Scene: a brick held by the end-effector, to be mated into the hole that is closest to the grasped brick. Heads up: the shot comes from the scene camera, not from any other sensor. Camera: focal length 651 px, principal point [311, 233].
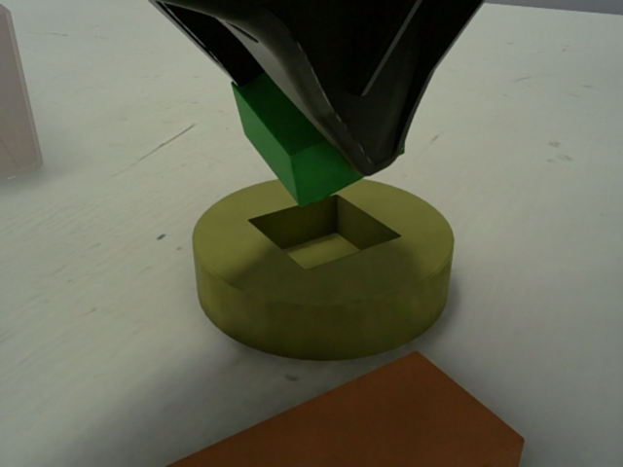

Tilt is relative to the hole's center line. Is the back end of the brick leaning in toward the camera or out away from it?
toward
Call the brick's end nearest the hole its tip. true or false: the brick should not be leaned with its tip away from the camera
true
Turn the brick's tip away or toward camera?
toward
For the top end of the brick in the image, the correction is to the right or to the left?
right
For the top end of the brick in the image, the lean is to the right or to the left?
left
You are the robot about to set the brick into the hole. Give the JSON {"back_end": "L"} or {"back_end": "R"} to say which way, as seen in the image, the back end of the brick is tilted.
{"back_end": "L"}
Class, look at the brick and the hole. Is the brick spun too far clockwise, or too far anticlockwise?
clockwise
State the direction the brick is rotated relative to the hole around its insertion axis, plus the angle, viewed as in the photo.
clockwise, 4°
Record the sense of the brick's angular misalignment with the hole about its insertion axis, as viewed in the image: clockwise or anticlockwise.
clockwise
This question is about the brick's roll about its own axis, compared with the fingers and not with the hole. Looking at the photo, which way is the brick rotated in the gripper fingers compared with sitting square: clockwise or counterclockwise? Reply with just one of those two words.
clockwise
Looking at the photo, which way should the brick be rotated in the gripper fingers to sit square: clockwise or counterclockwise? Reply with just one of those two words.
counterclockwise
